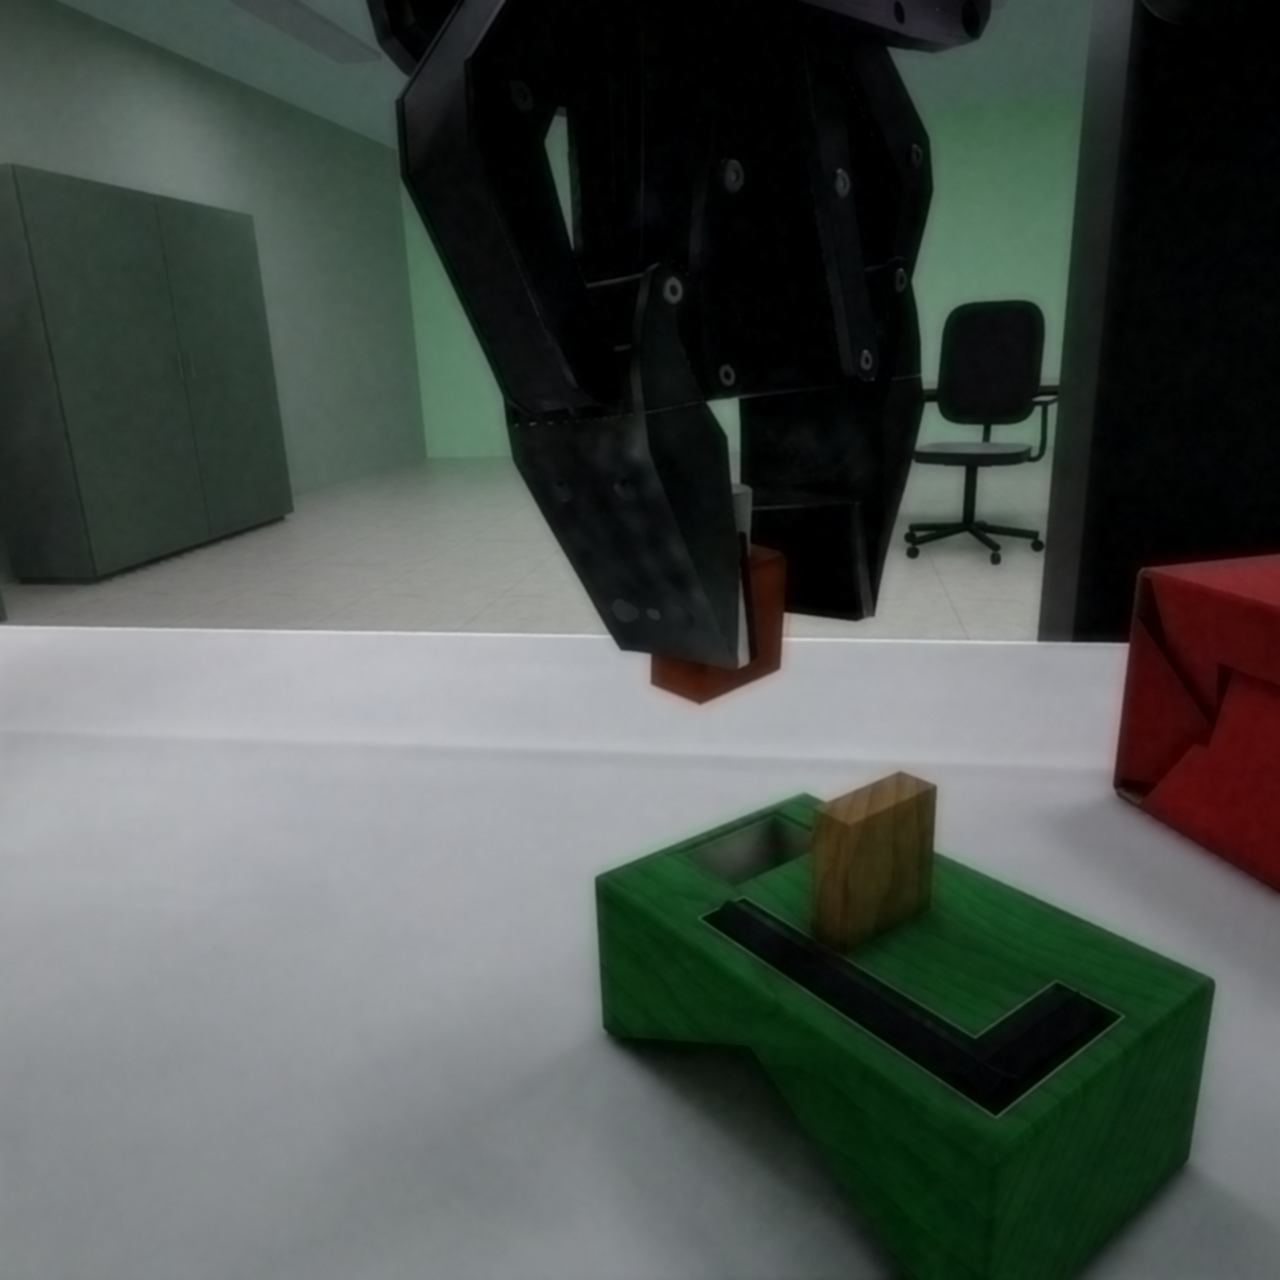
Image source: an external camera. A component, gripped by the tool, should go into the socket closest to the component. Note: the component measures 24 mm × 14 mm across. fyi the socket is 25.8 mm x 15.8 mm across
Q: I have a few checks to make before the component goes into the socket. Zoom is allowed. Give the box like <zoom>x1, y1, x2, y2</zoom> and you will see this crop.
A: <zoom>590, 590, 950, 950</zoom>
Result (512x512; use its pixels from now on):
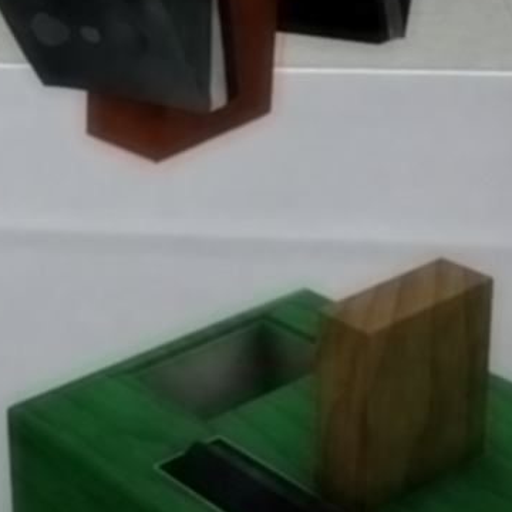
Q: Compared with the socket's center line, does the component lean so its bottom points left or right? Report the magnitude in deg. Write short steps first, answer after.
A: Bottom at [179, 130]
10 mm back along its center line: [181, 58]
If it were straight, that would be at [177, 56]
The difference has a component of 3.8 px right
At about 7.92 px/mm, that's 3.8 / 7.92 = 0.5 mm
Its tail end leans asin(0.5 / 10) = 3° that way, so its bottom points left
Answer: Left, 3°
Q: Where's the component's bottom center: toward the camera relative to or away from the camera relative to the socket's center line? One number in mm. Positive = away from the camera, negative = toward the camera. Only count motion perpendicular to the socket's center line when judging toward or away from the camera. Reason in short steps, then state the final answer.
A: Bottom at [179, 130], socket at [236, 363]
Gap along the axis ≈ 36.5 mm
Pushed straight in, it lands at [183, 383]
Its miss has a component of 20.6 px toward the camera
Scale that way ≈ 3.6 px/mm
Offset = 20.6 / 3.6 = 5.7 mm
Answer: -5.7
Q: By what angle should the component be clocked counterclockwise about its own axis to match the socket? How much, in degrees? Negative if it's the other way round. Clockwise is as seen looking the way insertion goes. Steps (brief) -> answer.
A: Across its bottom, its midline runs from [142, 116] to [218, 145]
Matched to the socket, that would run from [147, 114] to [213, 147]
So it's rolled about 8° counterclockwise
Answer: -8
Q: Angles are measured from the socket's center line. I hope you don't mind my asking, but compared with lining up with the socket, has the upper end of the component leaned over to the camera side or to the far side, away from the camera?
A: Camera side
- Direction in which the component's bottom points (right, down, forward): [0.00, 0.93, 0.36]
